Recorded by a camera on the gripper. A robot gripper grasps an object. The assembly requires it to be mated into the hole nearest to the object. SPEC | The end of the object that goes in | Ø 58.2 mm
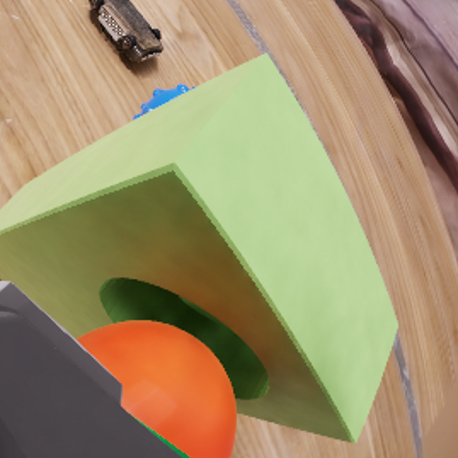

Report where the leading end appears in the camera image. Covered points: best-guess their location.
(192, 341)
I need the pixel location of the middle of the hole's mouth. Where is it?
(179, 344)
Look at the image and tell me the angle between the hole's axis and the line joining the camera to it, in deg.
70 deg
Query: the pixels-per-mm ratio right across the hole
3.1
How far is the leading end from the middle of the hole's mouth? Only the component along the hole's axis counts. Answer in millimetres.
1.0 mm
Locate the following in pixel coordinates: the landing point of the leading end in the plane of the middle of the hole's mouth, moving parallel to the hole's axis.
(194, 338)
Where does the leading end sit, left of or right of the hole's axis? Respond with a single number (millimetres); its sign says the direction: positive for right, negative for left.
2.8
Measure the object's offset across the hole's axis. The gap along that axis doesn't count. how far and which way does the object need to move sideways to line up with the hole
2.8 mm left
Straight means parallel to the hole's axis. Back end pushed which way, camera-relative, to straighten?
Toward the camera.
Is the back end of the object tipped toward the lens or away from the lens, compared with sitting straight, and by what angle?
Away from the lens, 4°
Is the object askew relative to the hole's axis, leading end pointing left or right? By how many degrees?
right, 2 deg
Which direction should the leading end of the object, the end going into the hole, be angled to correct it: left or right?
left
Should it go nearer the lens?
No
